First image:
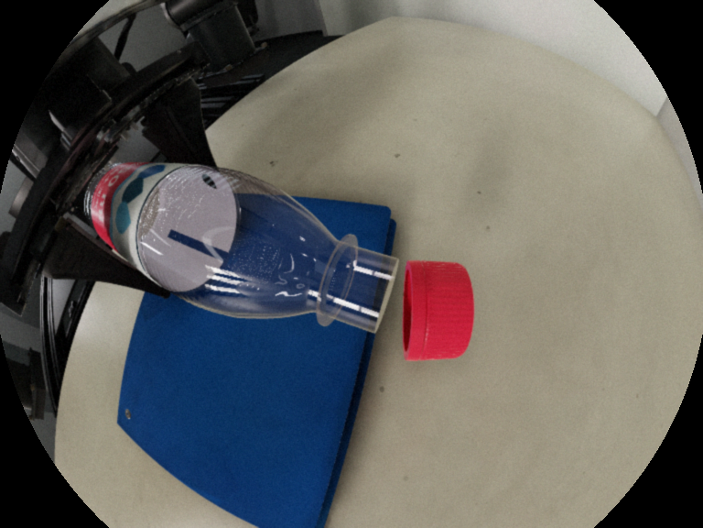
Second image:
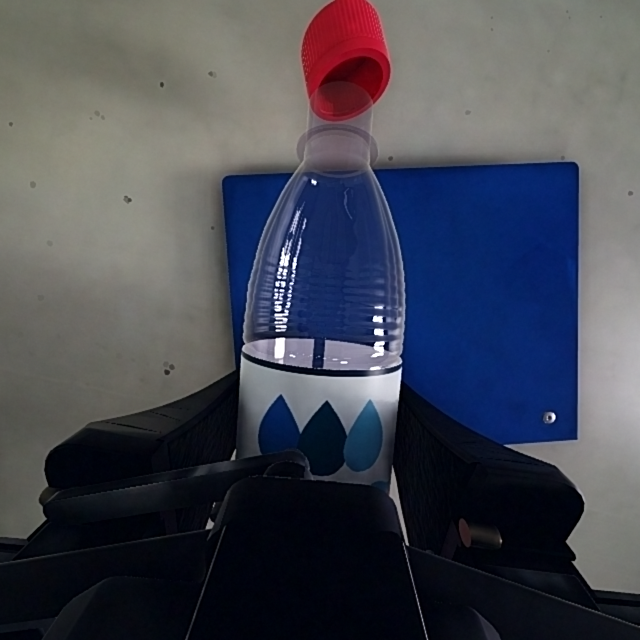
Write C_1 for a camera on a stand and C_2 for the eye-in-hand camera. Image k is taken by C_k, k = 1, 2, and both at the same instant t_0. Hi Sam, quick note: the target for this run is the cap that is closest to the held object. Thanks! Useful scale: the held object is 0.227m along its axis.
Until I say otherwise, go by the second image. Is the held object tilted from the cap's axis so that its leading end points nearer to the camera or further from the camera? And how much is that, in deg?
5 degrees further
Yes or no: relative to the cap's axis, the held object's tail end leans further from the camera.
No
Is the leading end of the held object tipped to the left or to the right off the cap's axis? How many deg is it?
16 degrees right
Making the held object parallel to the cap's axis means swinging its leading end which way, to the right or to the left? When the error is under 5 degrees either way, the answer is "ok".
Left
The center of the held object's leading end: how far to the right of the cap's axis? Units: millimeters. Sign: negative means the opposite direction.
-4.6
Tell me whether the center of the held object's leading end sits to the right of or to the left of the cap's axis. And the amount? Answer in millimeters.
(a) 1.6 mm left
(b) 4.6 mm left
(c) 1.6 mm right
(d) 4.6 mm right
b
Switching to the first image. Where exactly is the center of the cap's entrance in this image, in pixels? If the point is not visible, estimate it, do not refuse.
(406,310)
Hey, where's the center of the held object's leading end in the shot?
(387,296)
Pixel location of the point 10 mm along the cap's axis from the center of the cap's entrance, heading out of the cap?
(375,309)
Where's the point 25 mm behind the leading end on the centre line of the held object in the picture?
(318,273)
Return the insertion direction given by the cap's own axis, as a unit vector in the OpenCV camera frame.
[0.99, 0.01, -0.13]
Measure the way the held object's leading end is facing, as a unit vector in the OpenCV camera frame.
[0.93, 0.28, -0.24]
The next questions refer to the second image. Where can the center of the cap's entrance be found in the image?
(349,90)
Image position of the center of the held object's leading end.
(340,110)
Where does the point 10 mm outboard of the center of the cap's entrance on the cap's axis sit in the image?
(354,116)
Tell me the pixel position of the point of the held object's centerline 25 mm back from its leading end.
(335,176)
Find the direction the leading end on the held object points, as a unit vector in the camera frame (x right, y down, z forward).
[0.08, -1.00, -0.05]
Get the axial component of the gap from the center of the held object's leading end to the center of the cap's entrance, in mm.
6.2
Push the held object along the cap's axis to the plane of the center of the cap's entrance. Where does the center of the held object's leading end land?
(337,93)
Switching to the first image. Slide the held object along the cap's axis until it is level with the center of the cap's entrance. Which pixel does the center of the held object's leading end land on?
(406,296)
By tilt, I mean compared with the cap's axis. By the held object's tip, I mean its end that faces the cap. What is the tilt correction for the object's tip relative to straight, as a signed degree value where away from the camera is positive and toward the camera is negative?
+4°
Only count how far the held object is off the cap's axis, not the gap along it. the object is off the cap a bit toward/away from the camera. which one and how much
away, 1.5 mm
